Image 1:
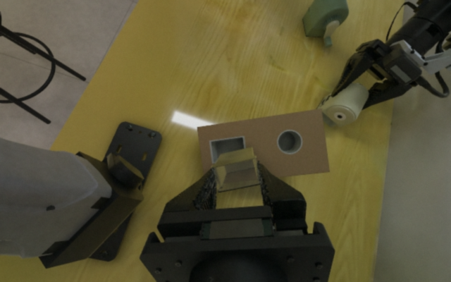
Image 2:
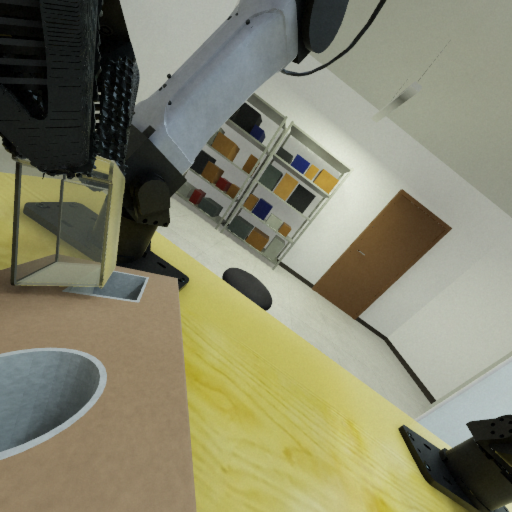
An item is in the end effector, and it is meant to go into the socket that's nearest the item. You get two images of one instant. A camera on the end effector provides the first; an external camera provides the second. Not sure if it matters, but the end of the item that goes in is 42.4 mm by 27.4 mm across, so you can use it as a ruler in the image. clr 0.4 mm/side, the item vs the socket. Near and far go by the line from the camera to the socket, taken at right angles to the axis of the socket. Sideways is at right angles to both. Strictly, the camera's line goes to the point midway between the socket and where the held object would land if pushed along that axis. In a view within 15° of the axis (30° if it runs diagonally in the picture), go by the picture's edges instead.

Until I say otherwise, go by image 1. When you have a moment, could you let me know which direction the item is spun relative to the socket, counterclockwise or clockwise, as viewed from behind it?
Counterclockwise
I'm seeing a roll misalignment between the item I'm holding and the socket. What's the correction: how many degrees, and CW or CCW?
6° CW
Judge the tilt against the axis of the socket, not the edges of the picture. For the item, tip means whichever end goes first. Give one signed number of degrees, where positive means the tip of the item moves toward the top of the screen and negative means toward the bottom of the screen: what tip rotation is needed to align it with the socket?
-8
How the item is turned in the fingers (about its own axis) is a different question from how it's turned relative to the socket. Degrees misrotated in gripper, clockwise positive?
-7°
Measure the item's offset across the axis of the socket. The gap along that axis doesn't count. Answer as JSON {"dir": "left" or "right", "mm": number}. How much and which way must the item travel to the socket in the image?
{"dir": "left", "mm": 15}
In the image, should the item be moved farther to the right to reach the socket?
No
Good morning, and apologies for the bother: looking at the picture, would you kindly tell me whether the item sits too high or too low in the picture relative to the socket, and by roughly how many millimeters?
Too low, by 13 mm
